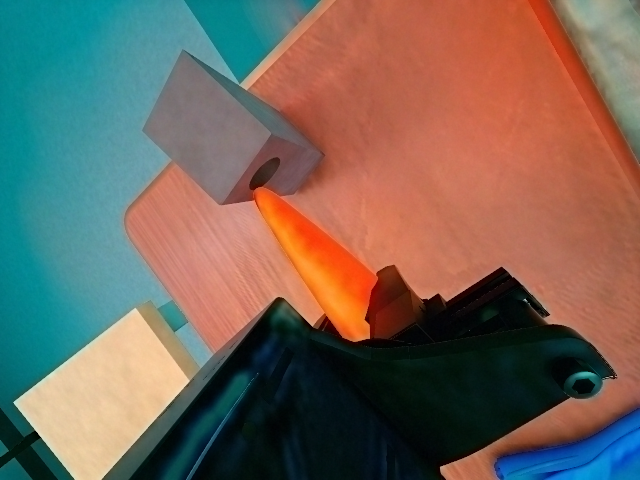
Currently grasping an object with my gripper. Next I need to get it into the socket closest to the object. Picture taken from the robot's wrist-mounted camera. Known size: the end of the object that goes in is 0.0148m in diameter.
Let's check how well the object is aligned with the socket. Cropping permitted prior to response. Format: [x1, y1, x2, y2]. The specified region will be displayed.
[190, 120, 360, 290]
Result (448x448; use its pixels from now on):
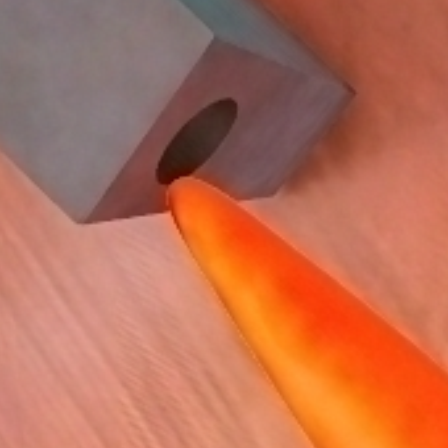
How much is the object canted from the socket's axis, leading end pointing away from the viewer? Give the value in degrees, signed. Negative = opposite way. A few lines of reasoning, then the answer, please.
If it were straight, the object would be seen about 71° from end-on
It's seen about 70° from end-on
Its rear end leans 71 - 70 = 1° toward the viewer, so its leading end points away from the viewer
Answer: +1
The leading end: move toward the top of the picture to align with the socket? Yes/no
yes
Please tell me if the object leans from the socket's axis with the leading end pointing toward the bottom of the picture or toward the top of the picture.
up
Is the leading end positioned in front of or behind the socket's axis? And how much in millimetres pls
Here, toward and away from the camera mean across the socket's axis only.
1.1 mm in front
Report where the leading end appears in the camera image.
(174, 182)
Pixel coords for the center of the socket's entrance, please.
(197, 142)
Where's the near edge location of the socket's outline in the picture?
(183, 126)
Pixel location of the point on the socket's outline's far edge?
(210, 157)
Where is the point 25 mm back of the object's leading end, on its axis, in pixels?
(275, 295)
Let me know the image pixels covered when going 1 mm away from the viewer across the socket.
2.2
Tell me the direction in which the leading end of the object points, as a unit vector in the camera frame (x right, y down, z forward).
[-0.67, -0.74, 0.04]
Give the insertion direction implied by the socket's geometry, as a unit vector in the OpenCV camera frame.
[-0.72, -0.69, 0.03]
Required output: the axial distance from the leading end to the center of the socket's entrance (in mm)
2.1
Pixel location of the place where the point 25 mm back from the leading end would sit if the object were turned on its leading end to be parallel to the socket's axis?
(283, 287)
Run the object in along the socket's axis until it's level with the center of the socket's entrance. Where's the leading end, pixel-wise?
(165, 173)
